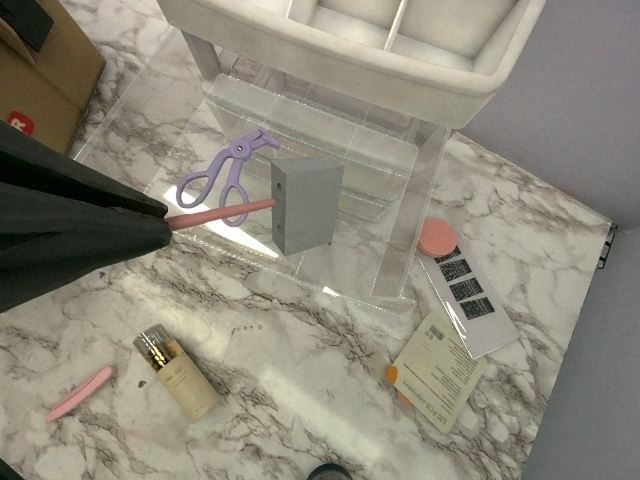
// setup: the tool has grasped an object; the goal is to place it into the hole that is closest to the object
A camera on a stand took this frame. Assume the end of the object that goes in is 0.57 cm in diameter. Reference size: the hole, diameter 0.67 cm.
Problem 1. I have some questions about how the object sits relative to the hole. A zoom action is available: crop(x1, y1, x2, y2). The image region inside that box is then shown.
crop(200, 150, 300, 250)
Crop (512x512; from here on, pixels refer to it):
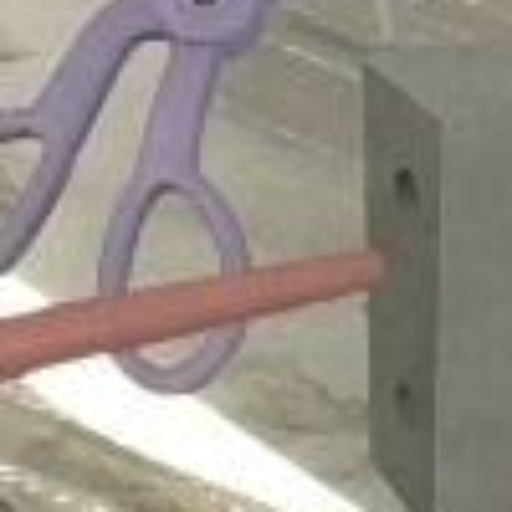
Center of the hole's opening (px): (407, 197)
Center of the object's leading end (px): (381, 266)
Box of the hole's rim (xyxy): [395, 167, 420, 226]
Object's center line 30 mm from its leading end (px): (109, 324)
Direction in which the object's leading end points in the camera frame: [0.83, -0.28, 0.49]

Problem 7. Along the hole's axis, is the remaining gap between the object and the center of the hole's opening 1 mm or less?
No
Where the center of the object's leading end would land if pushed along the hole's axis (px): (423, 258)
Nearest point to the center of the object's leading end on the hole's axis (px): (365, 204)

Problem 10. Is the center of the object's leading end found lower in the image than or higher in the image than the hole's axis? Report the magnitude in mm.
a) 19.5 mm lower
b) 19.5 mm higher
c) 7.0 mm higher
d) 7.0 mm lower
d

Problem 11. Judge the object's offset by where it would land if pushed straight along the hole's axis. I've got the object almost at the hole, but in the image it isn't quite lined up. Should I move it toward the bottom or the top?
top

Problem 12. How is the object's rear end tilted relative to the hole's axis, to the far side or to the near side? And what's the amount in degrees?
0 degrees

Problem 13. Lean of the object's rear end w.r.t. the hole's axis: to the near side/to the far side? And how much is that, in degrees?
0 degrees
